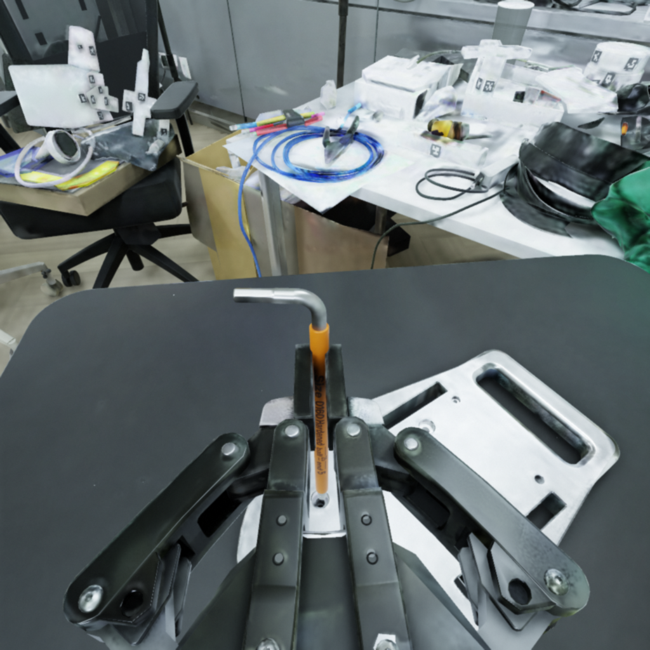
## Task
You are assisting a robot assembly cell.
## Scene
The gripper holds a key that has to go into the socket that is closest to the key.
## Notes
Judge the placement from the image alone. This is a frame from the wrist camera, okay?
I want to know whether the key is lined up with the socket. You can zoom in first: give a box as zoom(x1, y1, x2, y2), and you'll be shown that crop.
zoom(260, 460, 360, 560)
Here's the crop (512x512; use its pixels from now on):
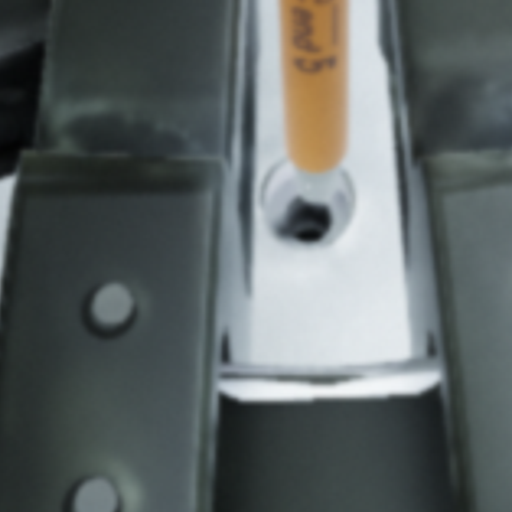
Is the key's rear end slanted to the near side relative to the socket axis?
no
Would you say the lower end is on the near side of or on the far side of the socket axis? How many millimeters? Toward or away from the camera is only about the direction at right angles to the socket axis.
near side, 10 mm
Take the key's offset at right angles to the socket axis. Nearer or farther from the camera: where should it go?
farther
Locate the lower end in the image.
(317, 187)
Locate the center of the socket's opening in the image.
(307, 200)
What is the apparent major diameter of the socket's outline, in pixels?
91 px
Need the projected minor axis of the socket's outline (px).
87 px
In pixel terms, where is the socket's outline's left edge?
(262, 203)
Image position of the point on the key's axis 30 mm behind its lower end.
(314, 60)
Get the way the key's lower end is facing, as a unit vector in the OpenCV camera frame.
[0.01, 0.75, 0.66]
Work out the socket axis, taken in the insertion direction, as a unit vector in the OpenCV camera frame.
[0.01, 0.69, 0.73]
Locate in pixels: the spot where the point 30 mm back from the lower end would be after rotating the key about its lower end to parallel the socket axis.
(312, 84)
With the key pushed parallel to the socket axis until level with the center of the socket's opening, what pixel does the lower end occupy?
(321, 276)
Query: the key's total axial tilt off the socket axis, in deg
5.4°
